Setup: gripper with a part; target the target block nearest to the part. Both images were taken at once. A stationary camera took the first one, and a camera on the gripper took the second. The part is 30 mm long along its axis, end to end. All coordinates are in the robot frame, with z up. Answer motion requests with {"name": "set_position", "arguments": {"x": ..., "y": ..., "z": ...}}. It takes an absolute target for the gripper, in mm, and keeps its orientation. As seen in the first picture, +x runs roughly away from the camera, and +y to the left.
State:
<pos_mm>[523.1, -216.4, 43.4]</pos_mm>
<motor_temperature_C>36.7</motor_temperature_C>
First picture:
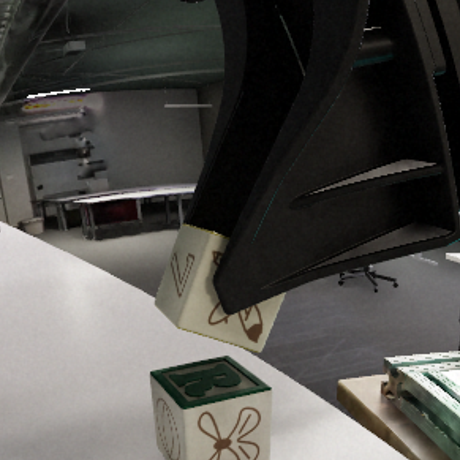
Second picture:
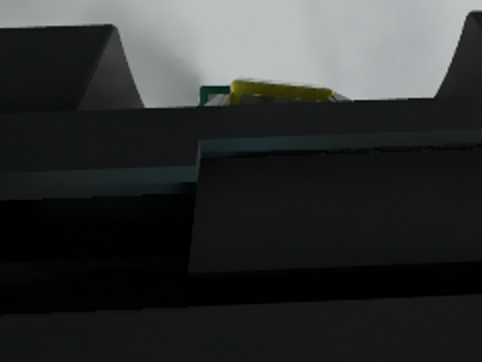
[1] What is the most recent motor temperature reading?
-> 36.7 C

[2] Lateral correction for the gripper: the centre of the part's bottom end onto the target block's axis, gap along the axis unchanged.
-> {"name": "set_position", "arguments": {"x": 509.5, "y": -215.5, "z": 43.4}}
